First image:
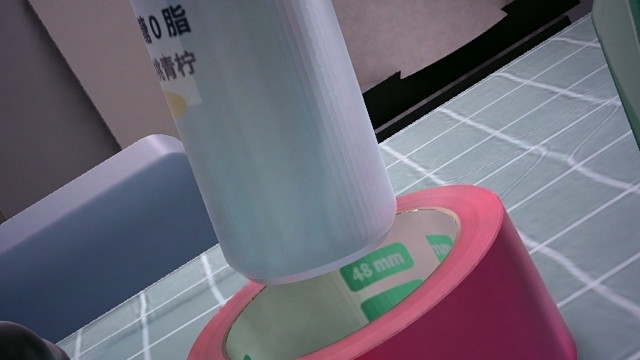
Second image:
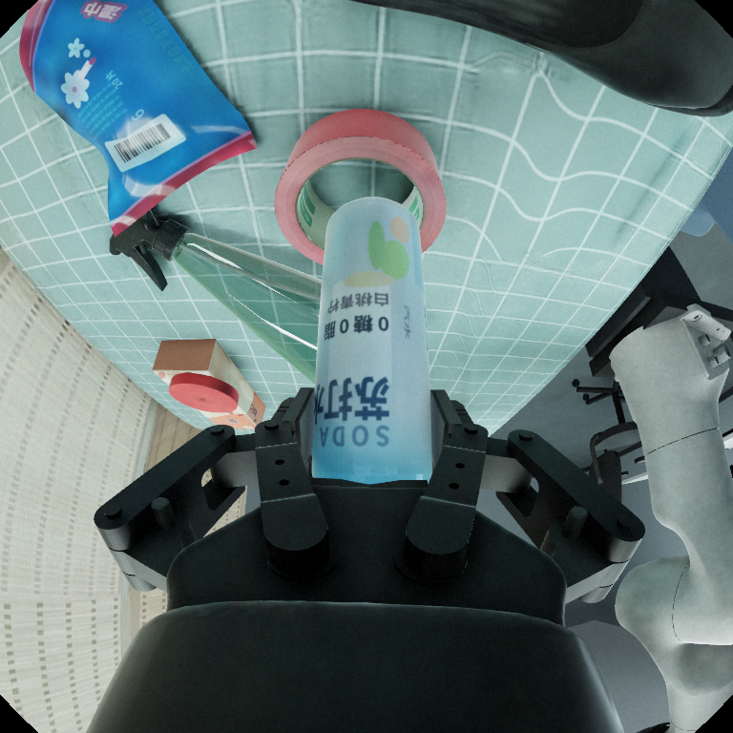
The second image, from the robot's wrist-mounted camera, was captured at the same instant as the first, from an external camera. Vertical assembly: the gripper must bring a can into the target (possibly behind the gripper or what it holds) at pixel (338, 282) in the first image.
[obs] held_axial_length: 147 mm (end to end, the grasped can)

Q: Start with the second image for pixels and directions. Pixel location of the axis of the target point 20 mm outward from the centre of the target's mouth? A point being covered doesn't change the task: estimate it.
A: (358, 235)
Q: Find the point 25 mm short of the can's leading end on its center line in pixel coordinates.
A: (372, 257)
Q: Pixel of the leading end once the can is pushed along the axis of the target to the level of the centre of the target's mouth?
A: (373, 214)
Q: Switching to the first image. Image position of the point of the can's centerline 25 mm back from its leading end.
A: (291, 172)
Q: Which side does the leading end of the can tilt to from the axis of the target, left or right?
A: Left
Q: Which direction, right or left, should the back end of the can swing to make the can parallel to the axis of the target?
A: Left
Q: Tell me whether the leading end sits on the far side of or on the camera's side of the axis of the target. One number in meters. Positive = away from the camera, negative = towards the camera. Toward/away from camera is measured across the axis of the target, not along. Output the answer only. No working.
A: 0.0077
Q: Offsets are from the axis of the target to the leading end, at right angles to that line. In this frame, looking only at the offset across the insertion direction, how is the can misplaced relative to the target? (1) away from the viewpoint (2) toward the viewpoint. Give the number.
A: 1
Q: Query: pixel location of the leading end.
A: (319, 253)
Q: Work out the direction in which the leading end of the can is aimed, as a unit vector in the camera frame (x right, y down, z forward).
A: [0.32, 0.93, 0.21]
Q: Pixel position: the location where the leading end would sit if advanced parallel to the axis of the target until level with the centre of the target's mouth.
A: (332, 275)
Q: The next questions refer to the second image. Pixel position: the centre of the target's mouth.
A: (359, 214)
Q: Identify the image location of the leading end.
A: (372, 222)
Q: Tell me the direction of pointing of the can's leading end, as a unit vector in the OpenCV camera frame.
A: [0.01, -0.96, 0.29]
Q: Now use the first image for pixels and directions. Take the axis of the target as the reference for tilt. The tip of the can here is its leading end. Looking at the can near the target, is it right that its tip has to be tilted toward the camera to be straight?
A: No
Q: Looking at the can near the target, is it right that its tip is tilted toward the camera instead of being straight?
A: Yes
